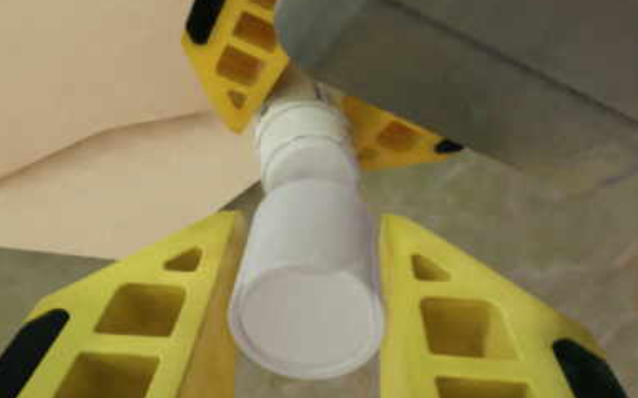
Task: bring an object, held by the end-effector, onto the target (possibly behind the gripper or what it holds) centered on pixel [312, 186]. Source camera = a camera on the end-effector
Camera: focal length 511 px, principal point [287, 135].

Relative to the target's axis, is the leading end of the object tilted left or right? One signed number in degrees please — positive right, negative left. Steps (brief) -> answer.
Leading end at [313, 230]
20 mm back along its center line: [307, 298]
If it were straight, that would be at [323, 299]
The difference has a component of 15.1 px left
At about 5.75 px/mm, that's 15.1 / 5.75 = 2.6 mm
Its rear end leans asin(2.6 / 20) = 7° that way, so its leading end points right
Final answer: 7
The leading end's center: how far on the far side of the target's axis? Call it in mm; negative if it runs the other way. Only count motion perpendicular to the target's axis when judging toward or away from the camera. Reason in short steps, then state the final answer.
Leading end at [313, 230], target at [312, 186]
Gap along the axis ≈ 8.3 mm
Pushed straight on, it lands at [310, 208]
Its miss has a component of 21.9 px farther from the camera
Scale that way ≈ 3.83 px/mm
Offset = 21.9 / 3.83 = 5.7 mm
Final answer: 5.7
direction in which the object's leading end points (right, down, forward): [0.09, -0.42, 0.90]
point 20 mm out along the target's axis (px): [321, 242]
